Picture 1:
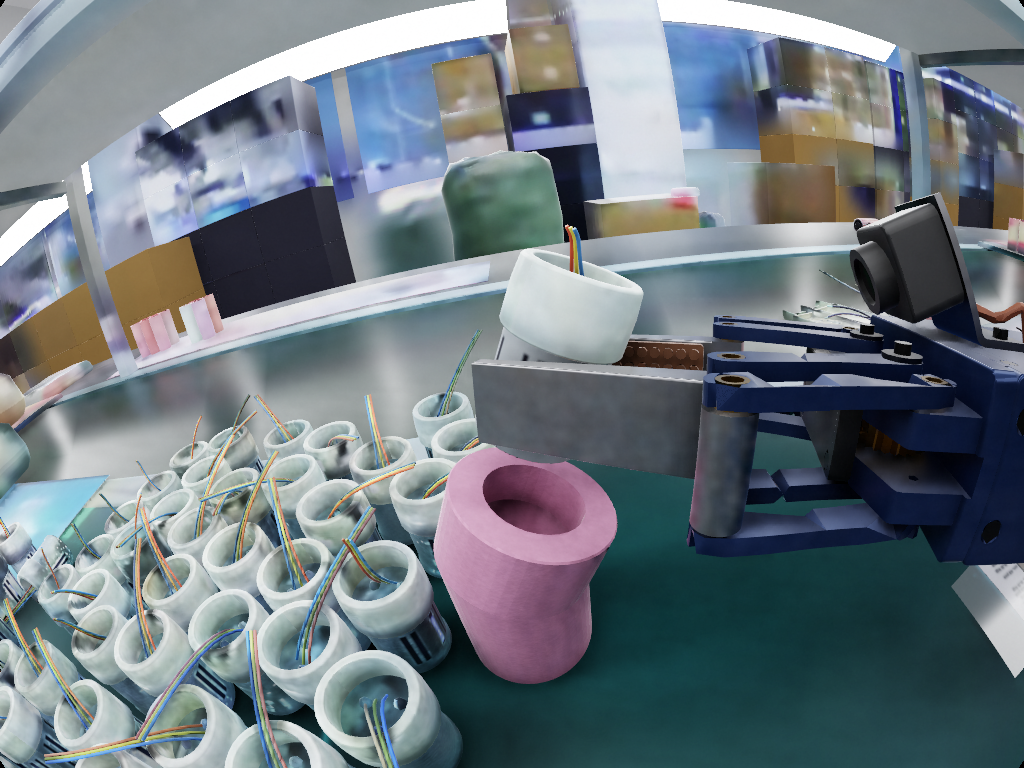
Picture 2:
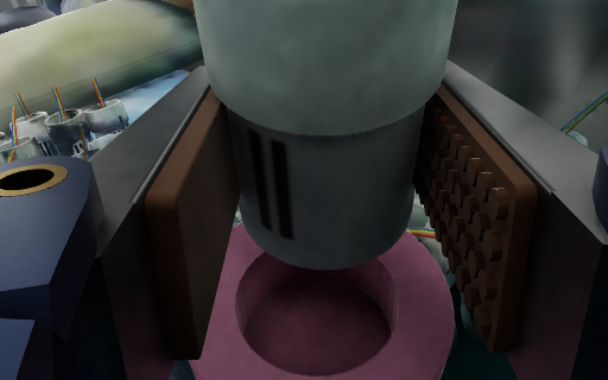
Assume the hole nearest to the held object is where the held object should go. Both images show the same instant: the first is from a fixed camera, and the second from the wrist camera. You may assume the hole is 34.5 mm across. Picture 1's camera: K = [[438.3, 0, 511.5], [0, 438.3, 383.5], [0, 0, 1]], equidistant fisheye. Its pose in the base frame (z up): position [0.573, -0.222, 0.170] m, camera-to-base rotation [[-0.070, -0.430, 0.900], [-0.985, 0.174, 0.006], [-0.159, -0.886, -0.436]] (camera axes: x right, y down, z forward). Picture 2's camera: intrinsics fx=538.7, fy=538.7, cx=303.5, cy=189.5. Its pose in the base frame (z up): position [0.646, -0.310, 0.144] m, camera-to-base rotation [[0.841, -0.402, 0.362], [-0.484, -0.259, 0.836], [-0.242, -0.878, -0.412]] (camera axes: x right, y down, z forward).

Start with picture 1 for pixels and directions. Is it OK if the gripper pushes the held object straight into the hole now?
Not yet. Move the held object 8.8 mm right and 4.7 mm to the near side. Then push it straight in.
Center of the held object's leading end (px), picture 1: (528, 431)
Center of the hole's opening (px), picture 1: (535, 496)
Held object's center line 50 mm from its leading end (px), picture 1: (580, 276)
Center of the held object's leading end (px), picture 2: (325, 200)
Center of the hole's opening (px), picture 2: (316, 298)
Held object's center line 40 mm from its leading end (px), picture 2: (324, 16)
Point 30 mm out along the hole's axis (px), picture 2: (314, 201)
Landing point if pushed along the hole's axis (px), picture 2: (325, 261)
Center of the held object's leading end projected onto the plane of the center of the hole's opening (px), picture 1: (512, 480)

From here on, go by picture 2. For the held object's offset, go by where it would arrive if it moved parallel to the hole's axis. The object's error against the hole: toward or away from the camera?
Away

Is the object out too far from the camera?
Yes
